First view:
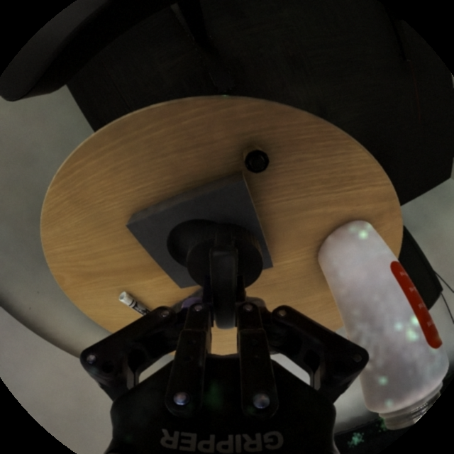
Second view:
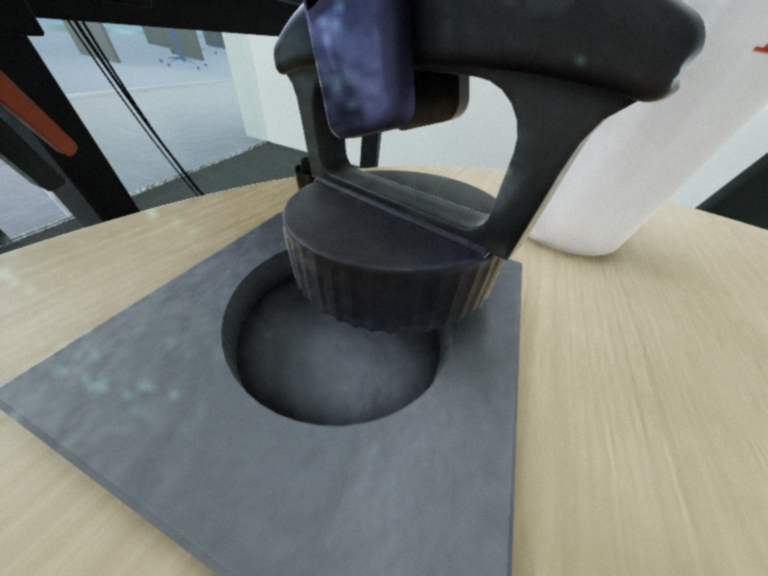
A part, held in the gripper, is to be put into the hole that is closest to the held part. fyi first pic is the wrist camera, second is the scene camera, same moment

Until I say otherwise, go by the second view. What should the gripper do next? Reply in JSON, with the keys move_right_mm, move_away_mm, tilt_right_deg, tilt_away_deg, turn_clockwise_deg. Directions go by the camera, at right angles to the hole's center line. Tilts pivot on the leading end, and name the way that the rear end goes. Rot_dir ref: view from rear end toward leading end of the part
{"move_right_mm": -14.3, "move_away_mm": -17.5, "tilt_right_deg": 6, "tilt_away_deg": -5, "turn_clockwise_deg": 0}

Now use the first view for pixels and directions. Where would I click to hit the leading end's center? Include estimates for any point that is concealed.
(224, 253)

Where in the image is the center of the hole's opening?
(202, 248)

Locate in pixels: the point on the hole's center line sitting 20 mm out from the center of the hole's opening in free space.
(200, 263)

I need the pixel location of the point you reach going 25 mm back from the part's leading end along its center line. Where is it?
(224, 271)

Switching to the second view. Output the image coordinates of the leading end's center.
(393, 259)

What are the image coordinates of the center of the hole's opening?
(345, 304)

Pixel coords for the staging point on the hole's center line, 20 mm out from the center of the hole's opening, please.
(347, 259)

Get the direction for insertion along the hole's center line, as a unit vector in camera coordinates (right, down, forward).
[-0.13, 0.68, 0.72]

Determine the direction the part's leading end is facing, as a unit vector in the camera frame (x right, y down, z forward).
[-0.03, 0.74, 0.67]

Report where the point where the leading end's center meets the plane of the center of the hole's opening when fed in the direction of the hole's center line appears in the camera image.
(389, 274)

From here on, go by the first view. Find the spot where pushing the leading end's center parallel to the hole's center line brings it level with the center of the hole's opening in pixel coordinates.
(224, 247)

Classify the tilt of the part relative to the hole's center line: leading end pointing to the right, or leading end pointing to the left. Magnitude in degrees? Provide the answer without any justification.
1 degree right
